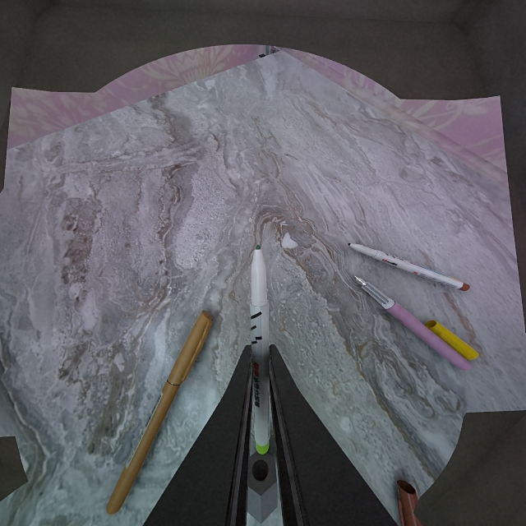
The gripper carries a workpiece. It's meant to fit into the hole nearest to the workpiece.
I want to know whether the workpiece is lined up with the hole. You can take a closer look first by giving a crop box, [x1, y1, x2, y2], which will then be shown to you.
[160, 340, 330, 510]
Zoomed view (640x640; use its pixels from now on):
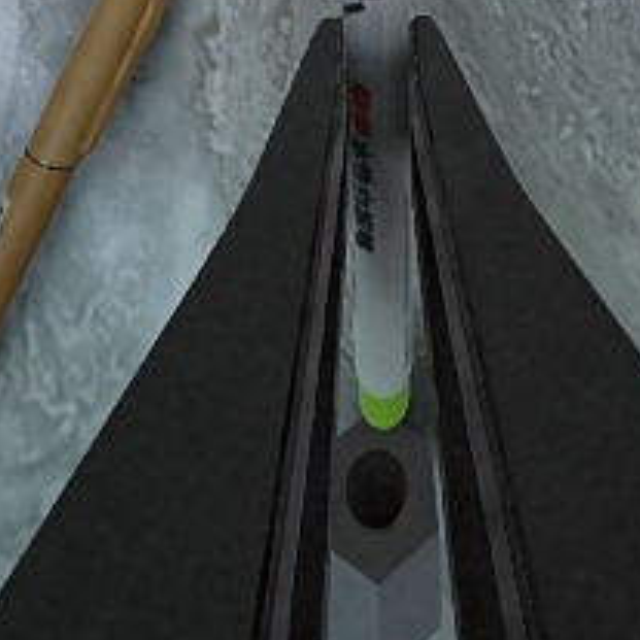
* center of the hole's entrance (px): [376, 486]
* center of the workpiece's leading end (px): [384, 395]
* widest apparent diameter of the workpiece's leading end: 66 px
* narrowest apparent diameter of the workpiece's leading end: 49 px
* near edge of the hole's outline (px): [376, 529]
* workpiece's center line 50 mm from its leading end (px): [378, 150]
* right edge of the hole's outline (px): [407, 485]
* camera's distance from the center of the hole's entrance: 17.2 cm
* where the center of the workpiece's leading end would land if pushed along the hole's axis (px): [385, 507]
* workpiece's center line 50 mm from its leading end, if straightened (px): [380, 101]
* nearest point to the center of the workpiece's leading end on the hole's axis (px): [375, 378]
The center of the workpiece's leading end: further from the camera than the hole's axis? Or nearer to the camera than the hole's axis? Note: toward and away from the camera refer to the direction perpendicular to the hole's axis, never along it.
nearer
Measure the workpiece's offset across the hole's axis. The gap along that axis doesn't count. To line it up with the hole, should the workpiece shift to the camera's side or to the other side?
the other side
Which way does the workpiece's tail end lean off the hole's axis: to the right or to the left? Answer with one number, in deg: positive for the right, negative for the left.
-1
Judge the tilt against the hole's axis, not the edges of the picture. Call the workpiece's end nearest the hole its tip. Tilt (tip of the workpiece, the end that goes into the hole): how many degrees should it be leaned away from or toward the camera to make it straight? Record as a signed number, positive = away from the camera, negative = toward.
-12°
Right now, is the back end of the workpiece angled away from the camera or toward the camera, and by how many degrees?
Toward the camera, 12 degrees
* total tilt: 12°
